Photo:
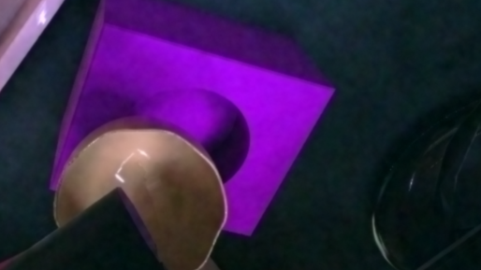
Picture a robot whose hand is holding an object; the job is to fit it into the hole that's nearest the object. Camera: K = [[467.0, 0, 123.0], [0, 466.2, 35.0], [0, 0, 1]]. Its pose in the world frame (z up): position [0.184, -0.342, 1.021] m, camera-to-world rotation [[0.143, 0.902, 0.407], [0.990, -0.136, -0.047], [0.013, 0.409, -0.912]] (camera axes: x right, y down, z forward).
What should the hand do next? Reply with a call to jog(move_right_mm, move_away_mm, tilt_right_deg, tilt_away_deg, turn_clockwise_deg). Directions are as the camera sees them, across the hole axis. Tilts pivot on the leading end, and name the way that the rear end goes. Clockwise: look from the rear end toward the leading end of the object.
jog(14.5, 0.4, 0, 14, 0)
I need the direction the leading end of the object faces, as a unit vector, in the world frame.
[0.25, 0.01, -0.97]
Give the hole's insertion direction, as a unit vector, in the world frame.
[0.00, 0.00, -1.00]
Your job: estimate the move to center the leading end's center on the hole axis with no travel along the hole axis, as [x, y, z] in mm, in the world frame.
[0.4, 14.5, 0.0]
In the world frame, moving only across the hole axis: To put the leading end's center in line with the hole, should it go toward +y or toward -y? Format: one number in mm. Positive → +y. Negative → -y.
14
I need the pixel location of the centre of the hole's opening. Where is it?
[182, 145]
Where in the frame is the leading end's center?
[139, 160]
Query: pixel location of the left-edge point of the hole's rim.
[115, 153]
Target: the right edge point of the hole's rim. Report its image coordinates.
[250, 137]
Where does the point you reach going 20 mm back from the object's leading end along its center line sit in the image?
[139, 192]
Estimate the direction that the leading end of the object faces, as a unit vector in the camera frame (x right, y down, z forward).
[0.03, -0.17, 0.98]
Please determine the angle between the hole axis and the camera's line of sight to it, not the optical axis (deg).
38.1
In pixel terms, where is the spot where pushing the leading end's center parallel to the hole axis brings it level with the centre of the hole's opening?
[138, 150]
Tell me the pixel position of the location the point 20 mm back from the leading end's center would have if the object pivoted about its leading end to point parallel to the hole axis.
[142, 206]
